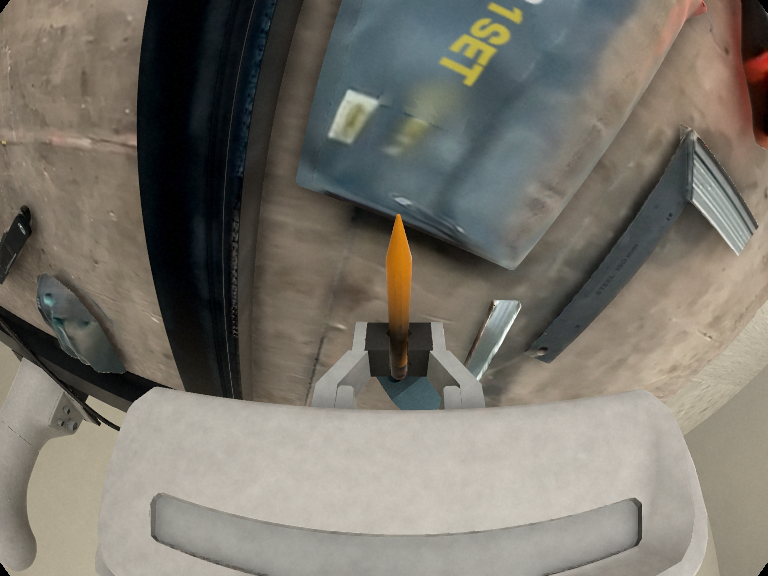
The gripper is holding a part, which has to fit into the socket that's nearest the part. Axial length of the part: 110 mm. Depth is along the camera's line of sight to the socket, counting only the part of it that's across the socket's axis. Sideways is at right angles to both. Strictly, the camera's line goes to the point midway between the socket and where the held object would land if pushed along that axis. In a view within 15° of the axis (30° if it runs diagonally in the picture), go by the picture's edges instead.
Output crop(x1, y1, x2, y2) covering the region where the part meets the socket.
crop(340, 320, 440, 420)
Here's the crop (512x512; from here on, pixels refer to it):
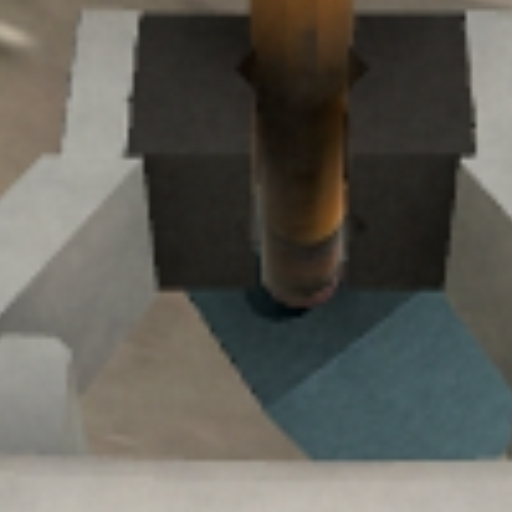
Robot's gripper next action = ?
Swing the part's tail end 14° left and 24° to the far side, pivoting on its leading end. Move the part 4 mm to the far side. Then push it straight in.
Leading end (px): (301,278)
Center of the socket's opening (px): (289,277)
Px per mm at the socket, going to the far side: 6.8
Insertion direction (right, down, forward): [0.45, 0.69, 0.57]
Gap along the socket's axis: 3 mm
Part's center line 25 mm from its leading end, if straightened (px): (193,145)
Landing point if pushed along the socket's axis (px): (311,291)
